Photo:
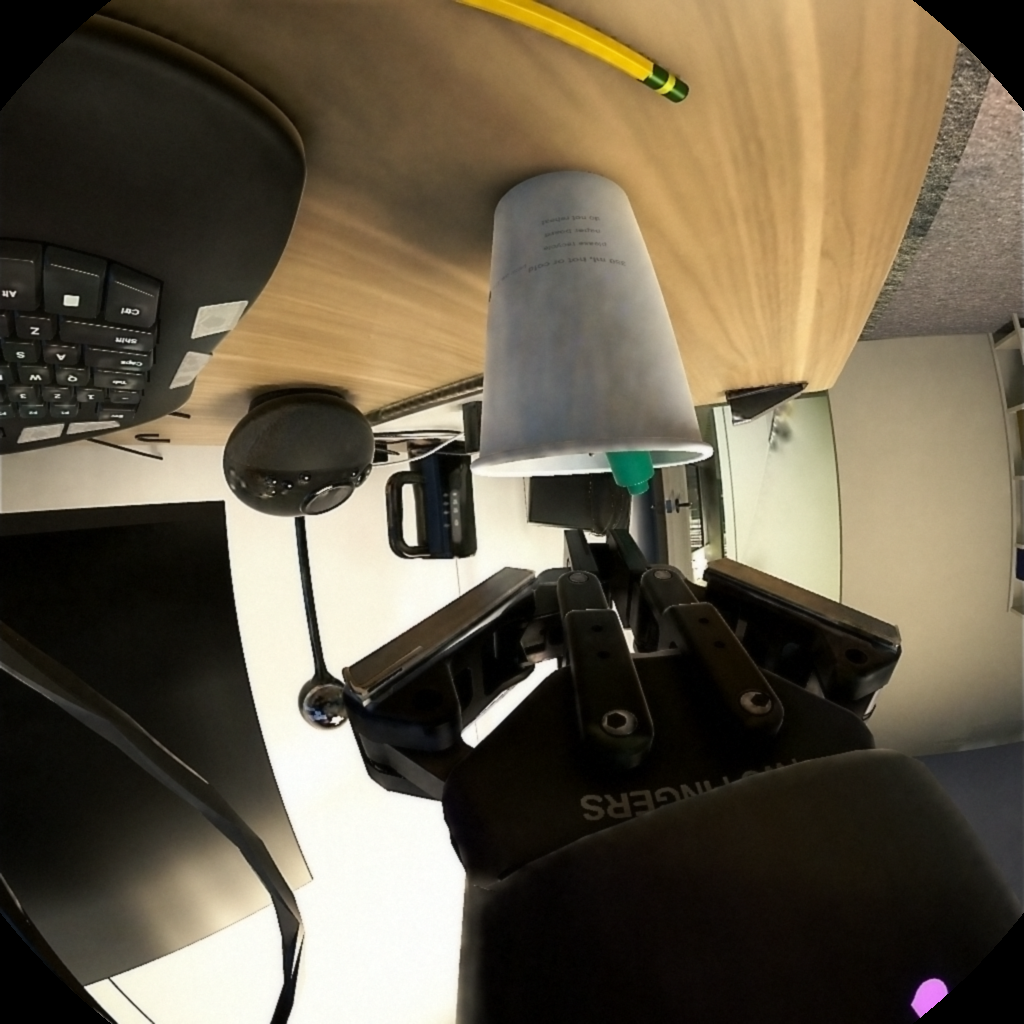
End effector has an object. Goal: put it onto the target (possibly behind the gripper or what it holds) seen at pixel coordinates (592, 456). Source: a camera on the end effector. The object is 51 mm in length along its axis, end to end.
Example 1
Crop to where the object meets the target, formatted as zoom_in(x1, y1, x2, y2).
zoom_in(520, 410, 690, 580)
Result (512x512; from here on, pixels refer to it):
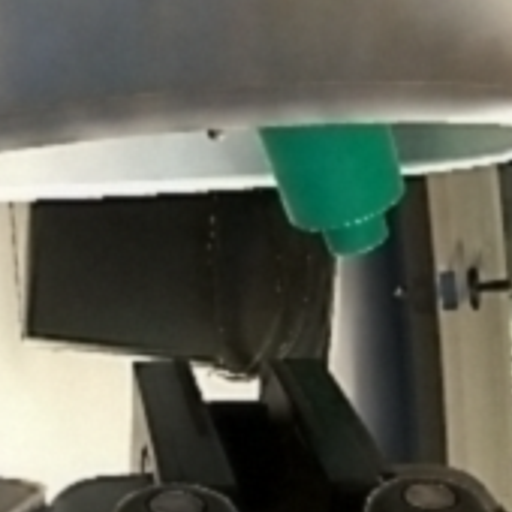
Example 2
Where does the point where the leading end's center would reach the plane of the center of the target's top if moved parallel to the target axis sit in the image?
(201, 140)
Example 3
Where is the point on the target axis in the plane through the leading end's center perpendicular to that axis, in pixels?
(240, 399)
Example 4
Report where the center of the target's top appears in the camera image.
(218, 139)
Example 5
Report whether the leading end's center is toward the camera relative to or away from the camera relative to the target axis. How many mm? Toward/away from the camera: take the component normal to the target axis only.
Can't tell exactly from this view: probably between 11.0 mm toward and 6.0 mm away. I'd look again from closer, or from another side.
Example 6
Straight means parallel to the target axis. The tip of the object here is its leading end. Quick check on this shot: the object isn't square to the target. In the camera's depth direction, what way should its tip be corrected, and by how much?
Toward the camera, 4°
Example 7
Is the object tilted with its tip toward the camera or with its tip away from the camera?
It's tilted 4° with its tip away from the camera.
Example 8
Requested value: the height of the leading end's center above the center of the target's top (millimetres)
32.5
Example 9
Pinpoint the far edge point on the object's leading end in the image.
(223, 400)
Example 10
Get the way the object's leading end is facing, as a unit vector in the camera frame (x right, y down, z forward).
[-0.02, -1.00, 0.04]
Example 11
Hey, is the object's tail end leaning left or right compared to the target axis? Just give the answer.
left
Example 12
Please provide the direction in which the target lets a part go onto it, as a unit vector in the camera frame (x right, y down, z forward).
[-0.08, -1.00, -0.01]
